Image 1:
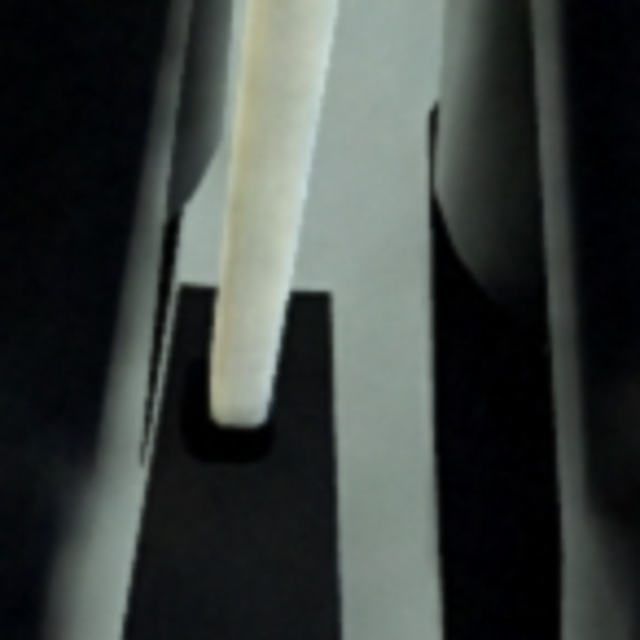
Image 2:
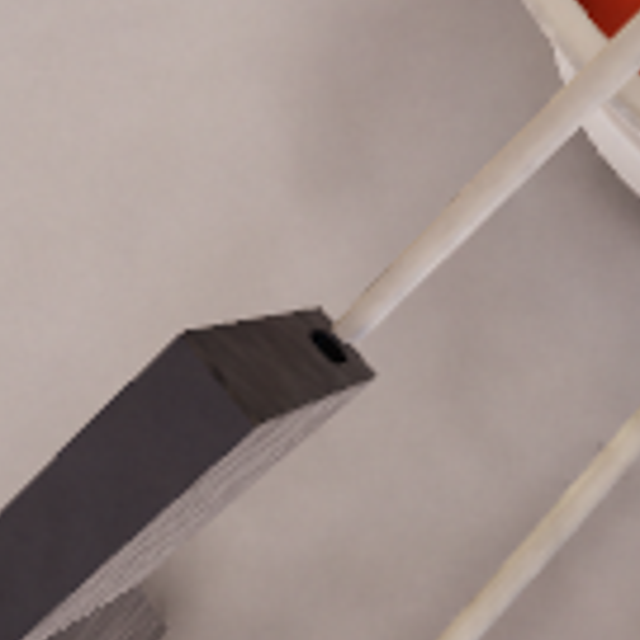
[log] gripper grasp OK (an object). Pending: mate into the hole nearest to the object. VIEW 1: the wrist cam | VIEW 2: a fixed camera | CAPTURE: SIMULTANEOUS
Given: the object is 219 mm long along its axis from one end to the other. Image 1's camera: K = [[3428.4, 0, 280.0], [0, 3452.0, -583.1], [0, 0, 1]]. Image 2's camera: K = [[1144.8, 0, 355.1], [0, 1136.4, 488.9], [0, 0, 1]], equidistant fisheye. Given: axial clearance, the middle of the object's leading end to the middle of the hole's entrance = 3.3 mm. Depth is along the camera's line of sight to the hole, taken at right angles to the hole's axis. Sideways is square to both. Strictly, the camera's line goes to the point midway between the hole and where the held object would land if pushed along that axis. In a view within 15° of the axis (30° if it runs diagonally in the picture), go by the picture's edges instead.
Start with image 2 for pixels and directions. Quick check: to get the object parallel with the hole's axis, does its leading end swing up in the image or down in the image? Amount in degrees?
Up, 4°
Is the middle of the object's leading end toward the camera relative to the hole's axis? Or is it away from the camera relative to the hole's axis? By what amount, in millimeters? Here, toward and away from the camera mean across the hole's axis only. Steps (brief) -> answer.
Image 2: leading end at (347, 332), hole at (328, 347)
Image 1: leading end at (240, 380), hole at (228, 410)
Let g be the gap along the axis, d the offset away from image 2's camera, and s the offset downward in image 2
s ≈ 0.3 mm
In image 2 it looks 3.0 mm out along the axis: 0.95 g + 0.3 d = 3.0
In image 1 it looks 1.7 mm out along the axis: 0.6 g + 0.77 d + 0.21 s = 1.7
Solving: g = 3.3 mm, d = -0.4 mm
=> Toward, 0.4 mm
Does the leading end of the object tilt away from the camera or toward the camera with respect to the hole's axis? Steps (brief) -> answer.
If it were straight, the object would be seen about 74° from end-on
It's seen about 60° from end-on
Its tail end leans 74 - 60 = 14° toward the camera, so its leading end points away from the camera
=> Away
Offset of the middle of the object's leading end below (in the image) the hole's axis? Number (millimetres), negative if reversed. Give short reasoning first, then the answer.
Leading end at (347, 332), hole at (328, 347)
Gap along the axis ≈ 3.3 mm
Pushed straight in, it lands at (328, 349)
Its miss has a component of 2.1 px down in the image
Scale that way ≈ 7.98 px/mm
Offset = 2.1 / 7.98 = 0.3 mm
=> 0.3
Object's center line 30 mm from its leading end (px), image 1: (271, 127)
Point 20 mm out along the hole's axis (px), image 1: (262, 174)
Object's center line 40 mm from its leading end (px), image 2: (569, 106)
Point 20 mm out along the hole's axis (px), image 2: (447, 243)
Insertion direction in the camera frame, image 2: [-0.72, 0.59, 0.36]
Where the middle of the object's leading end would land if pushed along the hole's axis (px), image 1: (234, 417)
